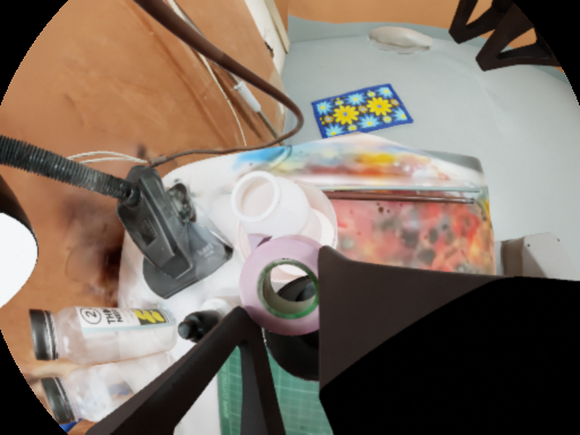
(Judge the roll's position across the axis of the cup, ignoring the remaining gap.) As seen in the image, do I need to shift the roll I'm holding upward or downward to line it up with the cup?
downward
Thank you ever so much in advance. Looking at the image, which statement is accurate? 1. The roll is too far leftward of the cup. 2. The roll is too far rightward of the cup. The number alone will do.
1
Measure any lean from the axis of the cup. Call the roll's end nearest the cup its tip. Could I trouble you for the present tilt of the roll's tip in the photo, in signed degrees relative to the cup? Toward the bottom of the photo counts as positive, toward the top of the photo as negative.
-14°
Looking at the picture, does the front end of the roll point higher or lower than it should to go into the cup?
higher
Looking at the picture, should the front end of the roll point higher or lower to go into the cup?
lower
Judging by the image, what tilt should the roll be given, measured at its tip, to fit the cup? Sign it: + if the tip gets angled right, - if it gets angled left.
3°
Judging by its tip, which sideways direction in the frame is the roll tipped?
Left
